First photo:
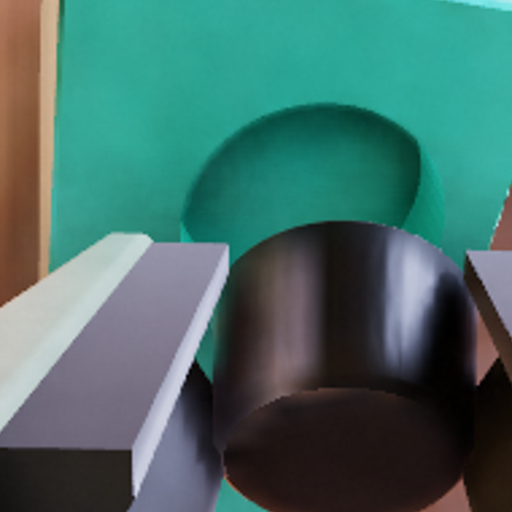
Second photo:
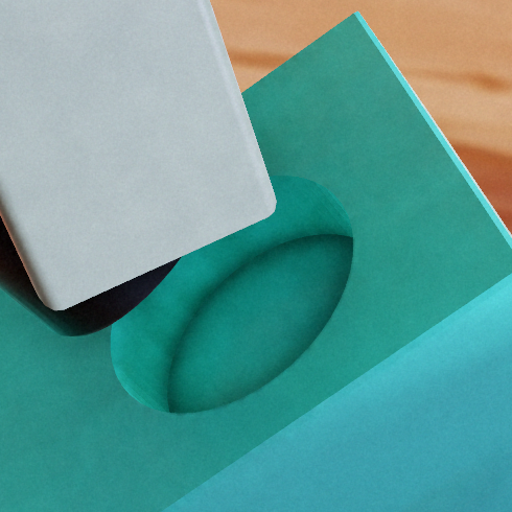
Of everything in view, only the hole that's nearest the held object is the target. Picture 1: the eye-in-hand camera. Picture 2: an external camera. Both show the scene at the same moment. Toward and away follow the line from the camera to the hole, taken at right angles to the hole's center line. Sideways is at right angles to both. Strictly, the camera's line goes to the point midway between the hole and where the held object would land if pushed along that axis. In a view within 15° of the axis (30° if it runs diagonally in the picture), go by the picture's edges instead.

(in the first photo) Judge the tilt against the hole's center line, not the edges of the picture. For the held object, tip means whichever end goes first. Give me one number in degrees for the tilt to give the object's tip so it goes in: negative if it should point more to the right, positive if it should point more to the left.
+14°
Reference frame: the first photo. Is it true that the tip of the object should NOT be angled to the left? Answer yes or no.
no
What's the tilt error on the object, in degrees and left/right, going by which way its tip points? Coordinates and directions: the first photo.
14° right
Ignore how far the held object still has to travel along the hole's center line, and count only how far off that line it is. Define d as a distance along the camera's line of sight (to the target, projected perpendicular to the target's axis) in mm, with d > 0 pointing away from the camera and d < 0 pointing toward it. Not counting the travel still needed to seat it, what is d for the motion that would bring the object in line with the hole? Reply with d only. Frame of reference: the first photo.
-2
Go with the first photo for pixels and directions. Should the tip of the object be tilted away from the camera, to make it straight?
Yes
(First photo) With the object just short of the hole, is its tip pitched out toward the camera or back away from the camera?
Out toward the camera
